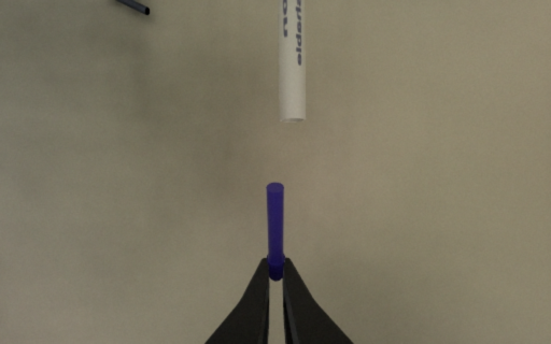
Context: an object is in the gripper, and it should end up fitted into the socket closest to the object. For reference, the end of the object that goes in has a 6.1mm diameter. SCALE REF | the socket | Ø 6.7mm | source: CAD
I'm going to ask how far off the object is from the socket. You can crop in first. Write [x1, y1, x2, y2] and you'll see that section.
[170, 70, 370, 270]
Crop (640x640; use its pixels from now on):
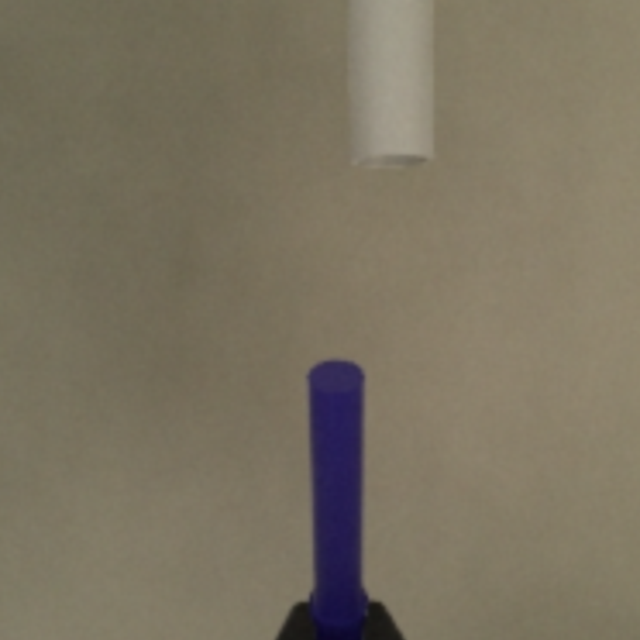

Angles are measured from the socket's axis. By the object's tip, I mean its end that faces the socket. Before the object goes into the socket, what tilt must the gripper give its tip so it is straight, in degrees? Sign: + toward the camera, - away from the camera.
-27.6°

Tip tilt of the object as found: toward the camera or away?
As found, the tip is tilted 27.6° toward the camera.

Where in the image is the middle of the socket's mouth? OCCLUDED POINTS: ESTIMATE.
[392, 161]

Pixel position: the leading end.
[335, 376]

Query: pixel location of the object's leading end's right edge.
[364, 376]

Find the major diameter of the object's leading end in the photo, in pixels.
57

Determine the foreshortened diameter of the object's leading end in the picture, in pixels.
34

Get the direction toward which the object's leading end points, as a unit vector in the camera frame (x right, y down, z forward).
[-0.01, -0.85, -0.53]

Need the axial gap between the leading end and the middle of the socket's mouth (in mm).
22

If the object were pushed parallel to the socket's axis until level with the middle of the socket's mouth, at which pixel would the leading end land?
[331, 166]
